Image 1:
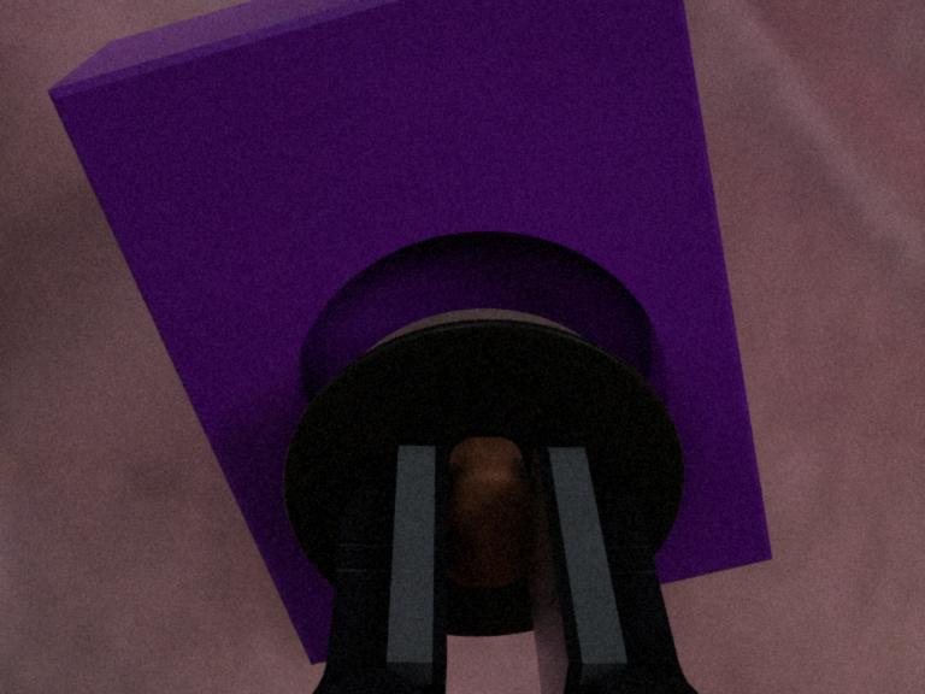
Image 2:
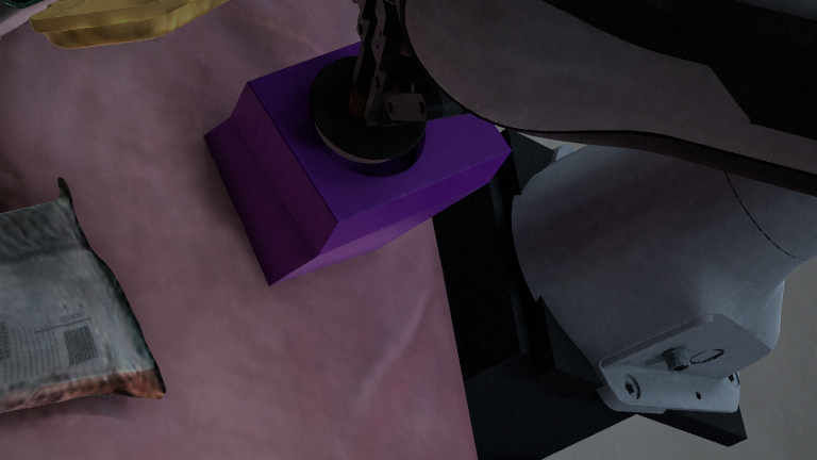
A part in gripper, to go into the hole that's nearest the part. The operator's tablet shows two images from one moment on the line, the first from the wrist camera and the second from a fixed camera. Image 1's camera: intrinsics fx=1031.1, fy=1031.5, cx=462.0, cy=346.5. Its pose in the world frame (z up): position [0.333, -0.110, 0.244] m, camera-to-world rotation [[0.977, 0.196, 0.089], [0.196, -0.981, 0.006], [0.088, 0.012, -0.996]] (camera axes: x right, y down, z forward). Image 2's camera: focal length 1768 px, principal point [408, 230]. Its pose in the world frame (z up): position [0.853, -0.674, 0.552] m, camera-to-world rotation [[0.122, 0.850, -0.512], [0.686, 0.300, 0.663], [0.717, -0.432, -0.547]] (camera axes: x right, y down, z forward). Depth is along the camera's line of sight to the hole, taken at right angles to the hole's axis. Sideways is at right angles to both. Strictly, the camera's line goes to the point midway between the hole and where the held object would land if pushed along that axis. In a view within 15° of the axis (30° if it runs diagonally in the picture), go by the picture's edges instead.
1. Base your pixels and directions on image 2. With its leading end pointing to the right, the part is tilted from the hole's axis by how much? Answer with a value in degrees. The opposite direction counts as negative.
3
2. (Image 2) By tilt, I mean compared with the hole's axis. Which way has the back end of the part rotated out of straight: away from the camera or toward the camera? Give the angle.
Toward the camera, 2°
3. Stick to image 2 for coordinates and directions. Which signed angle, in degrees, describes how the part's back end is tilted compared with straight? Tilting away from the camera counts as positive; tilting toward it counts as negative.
-2°
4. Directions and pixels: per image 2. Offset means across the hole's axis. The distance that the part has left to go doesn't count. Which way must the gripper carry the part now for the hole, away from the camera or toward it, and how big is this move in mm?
Away from the camera, 2.8 mm.
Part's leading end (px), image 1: [480, 441]
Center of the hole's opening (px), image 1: [481, 407]
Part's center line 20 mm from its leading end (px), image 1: [486, 524]
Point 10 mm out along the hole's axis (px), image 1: [484, 440]
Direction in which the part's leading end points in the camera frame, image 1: [-0.03, -0.52, 0.85]
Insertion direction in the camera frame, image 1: [-0.04, -0.47, 0.88]
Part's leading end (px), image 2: [362, 120]
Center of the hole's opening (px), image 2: [368, 124]
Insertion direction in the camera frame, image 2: [-0.33, 0.48, 0.81]
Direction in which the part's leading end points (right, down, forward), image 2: [-0.27, 0.48, 0.84]
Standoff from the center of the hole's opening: 3.6 mm
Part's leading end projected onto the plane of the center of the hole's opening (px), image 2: [360, 124]
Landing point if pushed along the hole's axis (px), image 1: [479, 429]
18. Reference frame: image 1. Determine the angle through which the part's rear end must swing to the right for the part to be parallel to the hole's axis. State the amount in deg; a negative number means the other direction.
1
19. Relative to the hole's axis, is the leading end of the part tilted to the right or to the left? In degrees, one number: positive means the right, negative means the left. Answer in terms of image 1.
1
